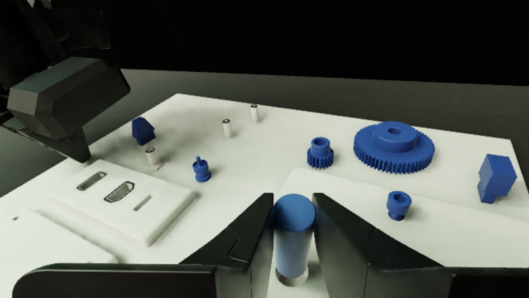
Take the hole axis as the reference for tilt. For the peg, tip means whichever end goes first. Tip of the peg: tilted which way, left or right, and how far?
3° to the left

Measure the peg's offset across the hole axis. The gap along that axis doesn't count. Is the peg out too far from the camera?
No

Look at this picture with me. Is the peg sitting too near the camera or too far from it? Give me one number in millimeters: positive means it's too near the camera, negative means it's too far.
+2 mm

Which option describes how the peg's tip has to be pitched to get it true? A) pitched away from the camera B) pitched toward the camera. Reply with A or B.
B
